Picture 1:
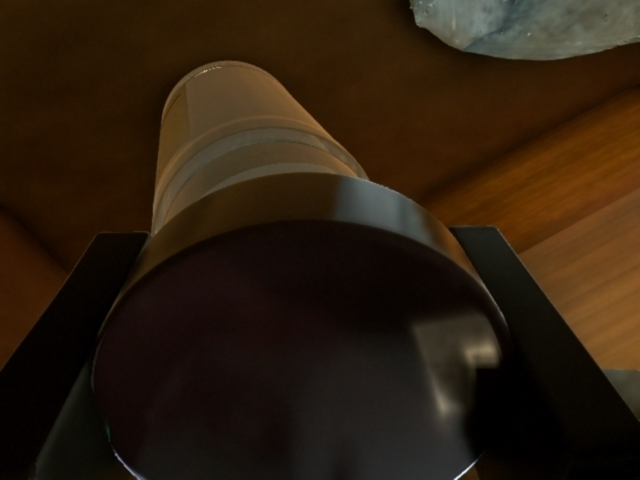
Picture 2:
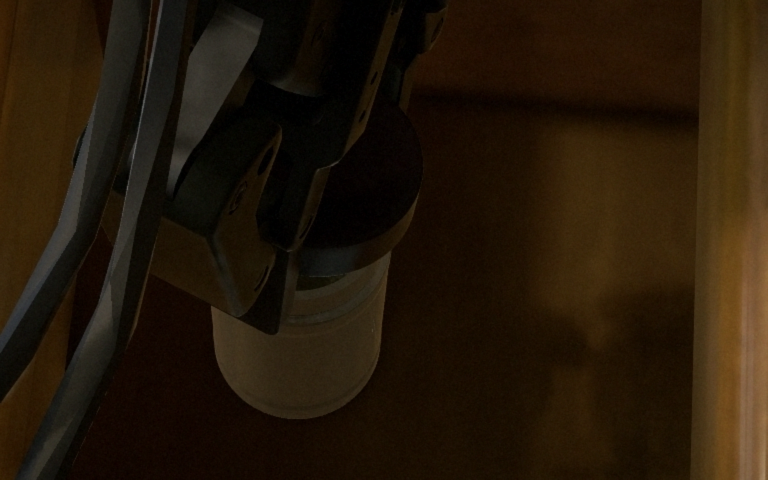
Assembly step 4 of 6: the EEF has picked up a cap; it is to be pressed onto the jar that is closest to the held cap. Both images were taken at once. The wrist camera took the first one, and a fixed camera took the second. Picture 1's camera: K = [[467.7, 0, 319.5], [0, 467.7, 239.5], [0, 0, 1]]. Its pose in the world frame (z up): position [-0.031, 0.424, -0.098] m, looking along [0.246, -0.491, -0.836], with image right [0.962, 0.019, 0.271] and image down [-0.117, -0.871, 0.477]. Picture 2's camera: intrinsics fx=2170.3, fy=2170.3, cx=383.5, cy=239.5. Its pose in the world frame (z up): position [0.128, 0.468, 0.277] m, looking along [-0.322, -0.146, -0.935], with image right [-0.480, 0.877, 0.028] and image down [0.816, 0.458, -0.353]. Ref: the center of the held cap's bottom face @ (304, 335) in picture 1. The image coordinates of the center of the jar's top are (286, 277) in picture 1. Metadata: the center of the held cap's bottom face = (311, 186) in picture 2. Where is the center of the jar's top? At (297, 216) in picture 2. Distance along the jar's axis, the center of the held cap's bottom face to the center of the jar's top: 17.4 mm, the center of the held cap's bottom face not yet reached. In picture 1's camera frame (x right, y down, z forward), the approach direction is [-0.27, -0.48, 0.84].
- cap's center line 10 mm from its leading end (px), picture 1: (306, 397)
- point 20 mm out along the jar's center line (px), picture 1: (319, 364)
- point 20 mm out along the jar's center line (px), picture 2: (296, 180)
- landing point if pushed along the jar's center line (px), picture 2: (311, 216)
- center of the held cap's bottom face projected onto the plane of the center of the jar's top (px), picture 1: (277, 264)

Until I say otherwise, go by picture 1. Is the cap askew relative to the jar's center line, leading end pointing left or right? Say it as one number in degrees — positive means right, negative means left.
12

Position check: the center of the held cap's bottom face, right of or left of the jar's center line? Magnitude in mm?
left, 0.5 mm

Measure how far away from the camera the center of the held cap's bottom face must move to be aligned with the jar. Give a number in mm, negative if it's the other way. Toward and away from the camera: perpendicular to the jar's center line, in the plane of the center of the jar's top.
2.9

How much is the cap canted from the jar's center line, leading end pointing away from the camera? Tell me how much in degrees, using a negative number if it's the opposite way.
4
